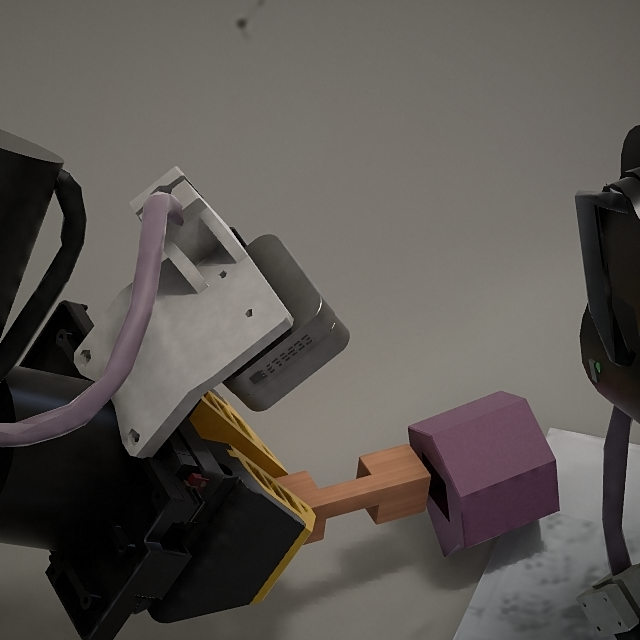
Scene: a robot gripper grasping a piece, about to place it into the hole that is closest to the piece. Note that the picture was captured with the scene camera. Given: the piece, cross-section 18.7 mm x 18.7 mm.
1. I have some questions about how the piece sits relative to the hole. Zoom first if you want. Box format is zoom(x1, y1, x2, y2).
zoom(270, 360, 480, 570)
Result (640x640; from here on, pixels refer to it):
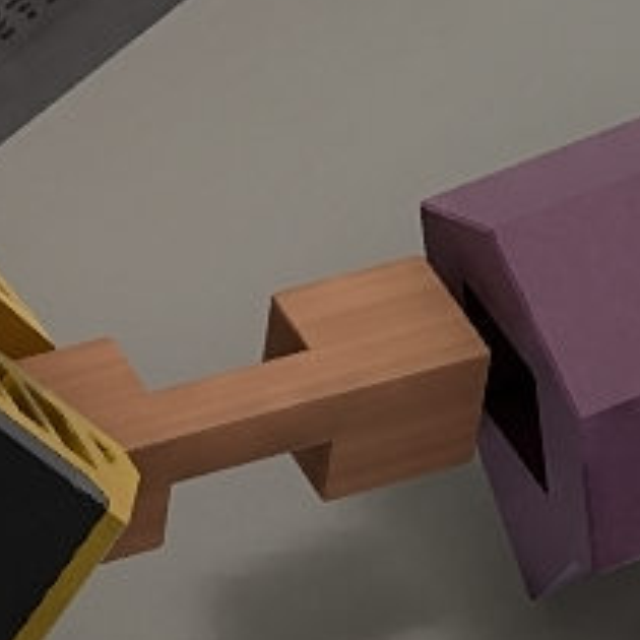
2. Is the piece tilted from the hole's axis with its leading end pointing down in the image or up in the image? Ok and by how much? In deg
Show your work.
Leading end at (449, 357)
30 mm back along its center line: (225, 417)
If it were straight, that would be at (221, 445)
The difference has a component of 24.9 px up in the image
At about 8.47 px/mm, that's 24.9 / 8.47 = 2.9 mm
Its back end leans asin(2.9 / 30) = 6° that way, so its leading end points down in the image
=> 6 degrees down
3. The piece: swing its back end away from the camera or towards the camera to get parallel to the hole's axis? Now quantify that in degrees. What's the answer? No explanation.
9 degrees away
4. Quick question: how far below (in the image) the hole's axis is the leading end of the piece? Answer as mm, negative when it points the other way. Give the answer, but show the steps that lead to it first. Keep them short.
Leading end at (449, 357), hole at (505, 386)
Gap along the axis ≈ 4.6 mm
Pushed straight in, it lands at (483, 343)
Its miss has a component of 47.6 px up in the image
Scale that way ≈ 8.39 px/mm
Offset = 47.6 / 8.39 = 5.7 mm
=> -5.7
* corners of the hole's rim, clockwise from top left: (461, 275), (534, 375), (548, 498), (476, 397)
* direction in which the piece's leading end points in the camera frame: [0.90, -0.21, 0.39]
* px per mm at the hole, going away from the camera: 2.2
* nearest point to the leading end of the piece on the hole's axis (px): (470, 400)
